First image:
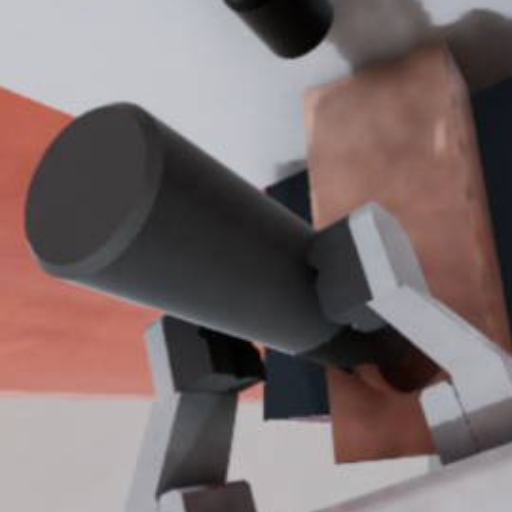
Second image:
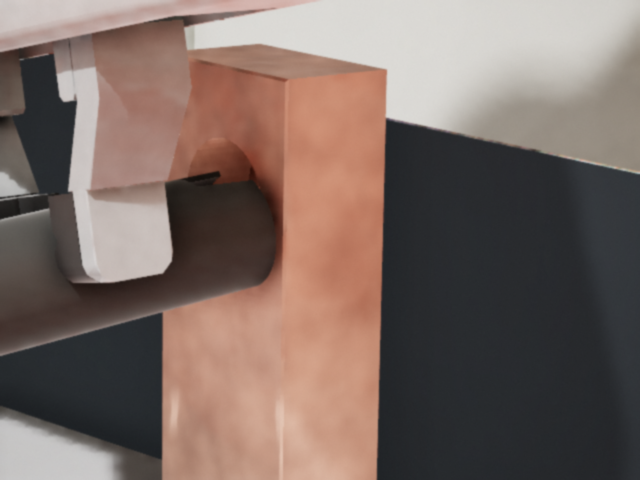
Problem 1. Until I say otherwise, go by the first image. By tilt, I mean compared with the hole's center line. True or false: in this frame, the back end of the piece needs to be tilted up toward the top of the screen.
False

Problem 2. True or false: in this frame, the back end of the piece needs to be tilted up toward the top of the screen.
False

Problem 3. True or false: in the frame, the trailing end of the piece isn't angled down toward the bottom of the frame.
True

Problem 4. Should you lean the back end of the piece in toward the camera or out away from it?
toward

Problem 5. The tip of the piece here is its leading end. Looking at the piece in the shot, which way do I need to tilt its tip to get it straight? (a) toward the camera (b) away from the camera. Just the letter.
b

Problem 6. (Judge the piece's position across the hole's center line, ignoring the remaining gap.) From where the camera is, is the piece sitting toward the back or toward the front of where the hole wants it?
back

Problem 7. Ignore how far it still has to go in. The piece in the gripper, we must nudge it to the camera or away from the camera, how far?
To the camera, 8 mm.

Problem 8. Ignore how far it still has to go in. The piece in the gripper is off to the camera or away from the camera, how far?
Away from the camera, 8 mm.
